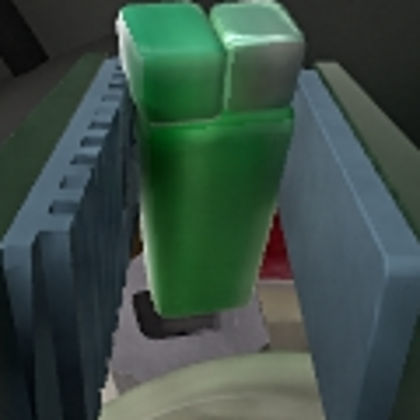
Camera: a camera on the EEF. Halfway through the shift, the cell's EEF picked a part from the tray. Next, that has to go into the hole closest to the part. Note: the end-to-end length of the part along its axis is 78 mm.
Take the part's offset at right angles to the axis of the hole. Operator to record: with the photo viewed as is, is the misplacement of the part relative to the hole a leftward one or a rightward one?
Rightward
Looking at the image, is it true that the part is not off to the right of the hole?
No
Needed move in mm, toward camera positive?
-2.5 mm
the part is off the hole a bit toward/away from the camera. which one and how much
toward, 2.5 mm
